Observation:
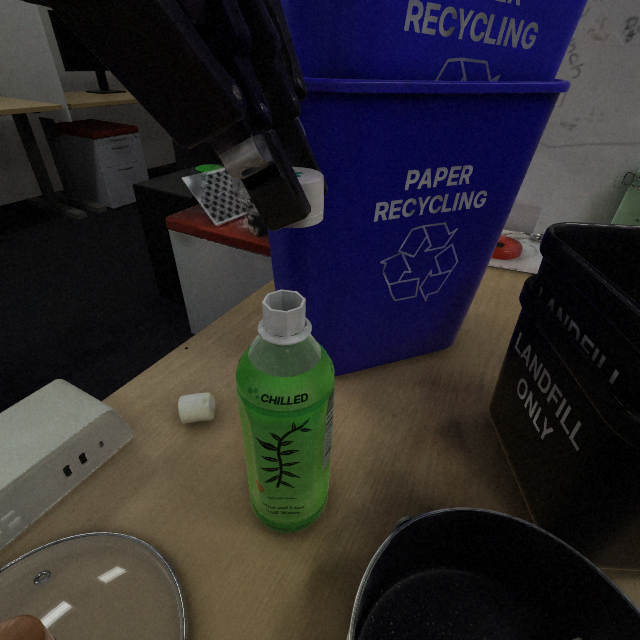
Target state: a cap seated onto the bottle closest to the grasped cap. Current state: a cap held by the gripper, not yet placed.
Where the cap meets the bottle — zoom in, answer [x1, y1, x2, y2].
[220, 200, 390, 370]
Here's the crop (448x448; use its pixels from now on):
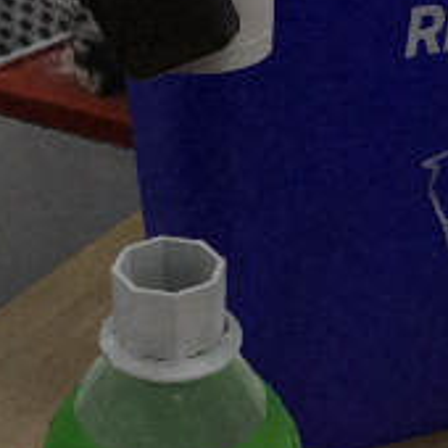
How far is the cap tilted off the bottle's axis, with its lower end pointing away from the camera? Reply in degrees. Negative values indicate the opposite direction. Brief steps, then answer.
If it were straight, the cap would be seen about 70° from end-on
It's seen about 70° from end-on
Its top leans 70 - 70 = 0°
Answer: 0
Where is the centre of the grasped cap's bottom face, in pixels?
(192, 45)
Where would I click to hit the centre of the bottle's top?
(168, 265)
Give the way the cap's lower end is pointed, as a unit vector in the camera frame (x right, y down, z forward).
[-0.02, 0.82, 0.57]
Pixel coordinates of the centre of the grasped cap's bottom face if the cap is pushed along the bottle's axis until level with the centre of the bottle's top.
(194, 266)
